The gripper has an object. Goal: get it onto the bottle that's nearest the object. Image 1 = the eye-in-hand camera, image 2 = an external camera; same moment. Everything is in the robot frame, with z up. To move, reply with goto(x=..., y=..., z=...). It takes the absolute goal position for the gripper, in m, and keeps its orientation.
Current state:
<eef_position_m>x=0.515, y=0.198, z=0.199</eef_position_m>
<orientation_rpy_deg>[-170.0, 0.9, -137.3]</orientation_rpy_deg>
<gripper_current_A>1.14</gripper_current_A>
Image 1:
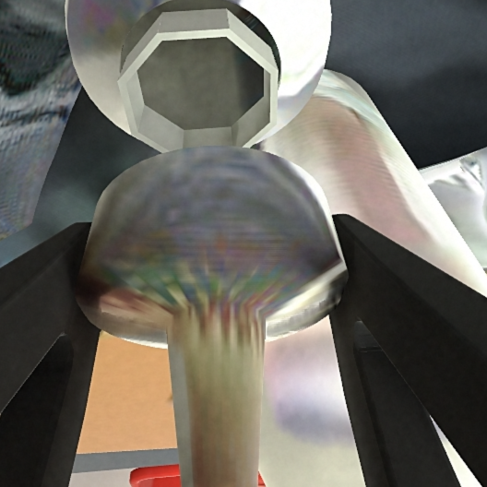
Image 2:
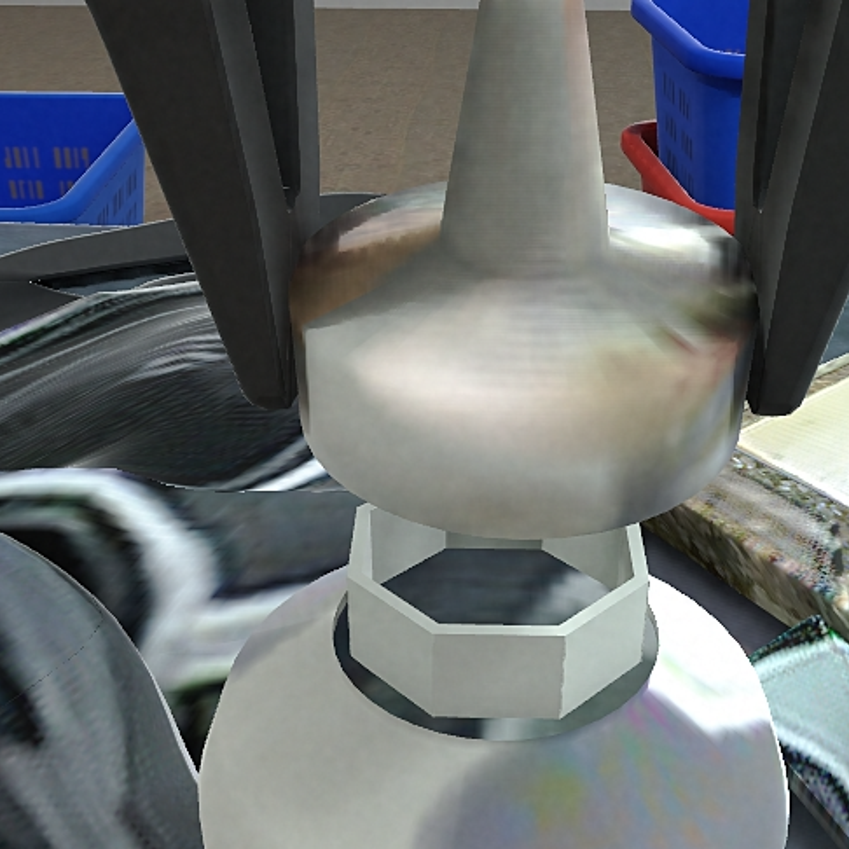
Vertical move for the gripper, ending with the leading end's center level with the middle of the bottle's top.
goto(x=0.515, y=0.198, z=0.178)
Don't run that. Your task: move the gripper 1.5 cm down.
goto(x=0.515, y=0.198, z=0.184)
